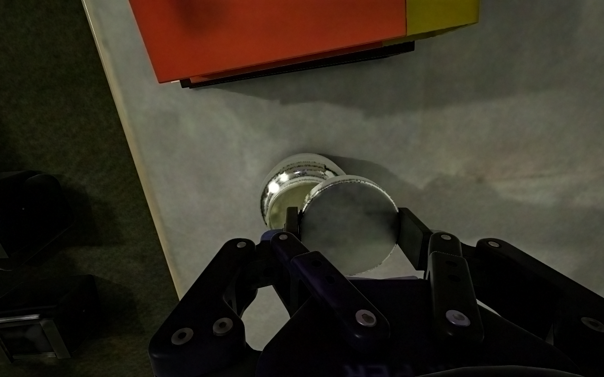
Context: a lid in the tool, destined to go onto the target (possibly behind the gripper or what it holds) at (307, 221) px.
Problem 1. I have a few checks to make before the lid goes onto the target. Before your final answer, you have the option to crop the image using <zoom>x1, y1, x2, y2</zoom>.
<zoom>230, 80, 500, 350</zoom>
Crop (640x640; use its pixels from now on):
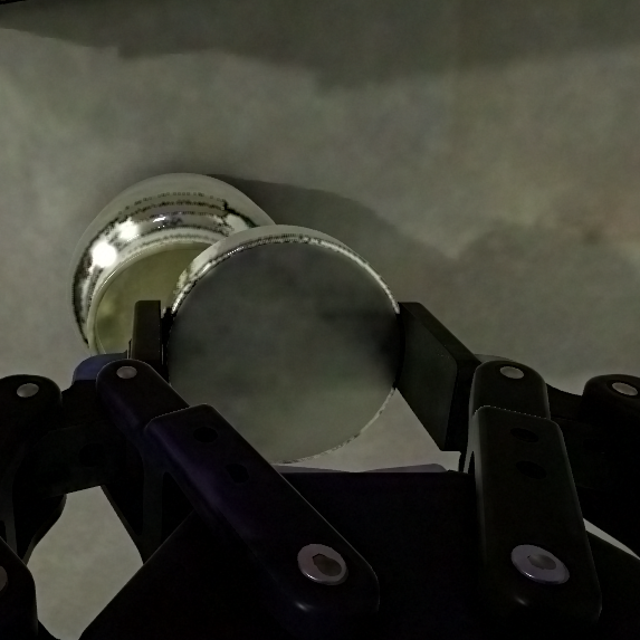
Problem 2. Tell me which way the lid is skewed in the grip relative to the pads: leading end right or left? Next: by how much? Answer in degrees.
0°
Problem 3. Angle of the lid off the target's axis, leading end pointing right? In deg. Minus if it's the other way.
-2
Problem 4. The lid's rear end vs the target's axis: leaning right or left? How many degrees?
right, 2°
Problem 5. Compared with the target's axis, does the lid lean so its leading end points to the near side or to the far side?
far side
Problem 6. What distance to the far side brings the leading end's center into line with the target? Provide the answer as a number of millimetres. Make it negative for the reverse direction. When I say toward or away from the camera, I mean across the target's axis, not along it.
5
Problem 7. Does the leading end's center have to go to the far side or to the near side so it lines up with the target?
far side
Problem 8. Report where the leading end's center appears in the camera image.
(274, 337)
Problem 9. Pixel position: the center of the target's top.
(185, 334)
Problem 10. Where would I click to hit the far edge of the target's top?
(202, 414)
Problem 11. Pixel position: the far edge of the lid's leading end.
(292, 438)
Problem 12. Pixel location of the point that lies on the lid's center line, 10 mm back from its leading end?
(281, 351)
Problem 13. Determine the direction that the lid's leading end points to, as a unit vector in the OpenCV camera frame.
[-0.02, -0.24, 0.97]
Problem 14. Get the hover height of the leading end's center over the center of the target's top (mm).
20 mm
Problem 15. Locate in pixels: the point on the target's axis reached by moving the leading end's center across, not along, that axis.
(187, 369)
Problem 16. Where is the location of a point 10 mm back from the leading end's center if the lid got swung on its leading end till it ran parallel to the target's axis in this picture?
(280, 356)
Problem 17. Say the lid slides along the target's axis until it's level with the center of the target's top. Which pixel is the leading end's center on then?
(263, 305)
